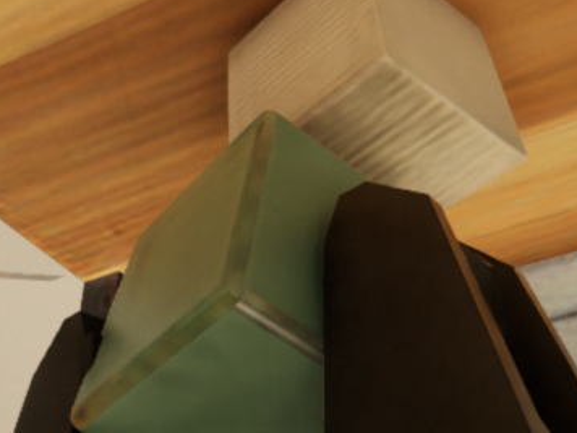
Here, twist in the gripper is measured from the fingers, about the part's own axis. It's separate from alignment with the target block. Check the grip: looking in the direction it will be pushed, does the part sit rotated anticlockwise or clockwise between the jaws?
It sits rotated anticlockwise between the jaws.
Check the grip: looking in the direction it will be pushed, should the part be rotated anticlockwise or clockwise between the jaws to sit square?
It should be rotated clockwise between the jaws.
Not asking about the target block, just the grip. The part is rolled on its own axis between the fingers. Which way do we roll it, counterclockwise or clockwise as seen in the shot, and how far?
Clockwise, 12°
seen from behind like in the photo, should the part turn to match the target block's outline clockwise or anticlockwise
clockwise
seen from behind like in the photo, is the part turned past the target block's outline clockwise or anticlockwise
anticlockwise
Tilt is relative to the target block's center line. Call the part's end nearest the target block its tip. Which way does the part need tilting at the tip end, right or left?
Left
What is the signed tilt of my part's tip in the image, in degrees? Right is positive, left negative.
8°
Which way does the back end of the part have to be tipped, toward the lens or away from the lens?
Away from the lens
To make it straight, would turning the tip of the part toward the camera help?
Yes
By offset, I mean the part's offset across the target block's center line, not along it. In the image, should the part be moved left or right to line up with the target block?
Right
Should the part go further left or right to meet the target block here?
right
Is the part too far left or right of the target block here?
left
